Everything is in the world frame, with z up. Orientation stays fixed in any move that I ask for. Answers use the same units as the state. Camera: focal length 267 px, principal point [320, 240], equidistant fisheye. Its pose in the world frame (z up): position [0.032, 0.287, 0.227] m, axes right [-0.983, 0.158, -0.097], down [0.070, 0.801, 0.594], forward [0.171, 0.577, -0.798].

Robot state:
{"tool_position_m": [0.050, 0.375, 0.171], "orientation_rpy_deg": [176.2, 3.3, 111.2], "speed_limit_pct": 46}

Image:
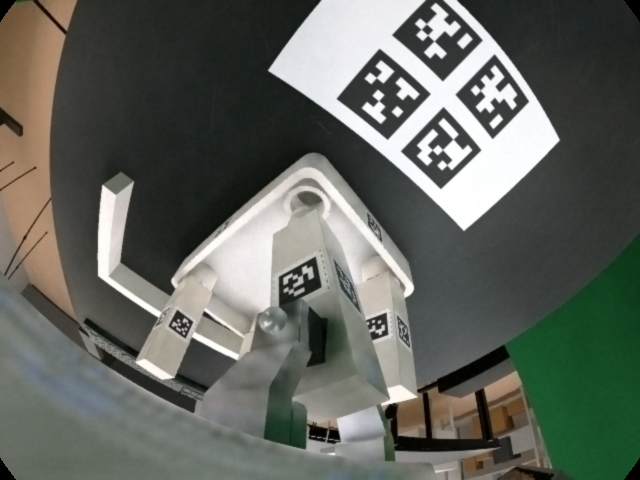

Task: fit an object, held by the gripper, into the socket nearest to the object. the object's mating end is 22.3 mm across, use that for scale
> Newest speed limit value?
46%
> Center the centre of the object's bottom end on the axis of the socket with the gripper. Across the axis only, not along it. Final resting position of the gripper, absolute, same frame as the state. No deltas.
[0.049, 0.372, 0.171]
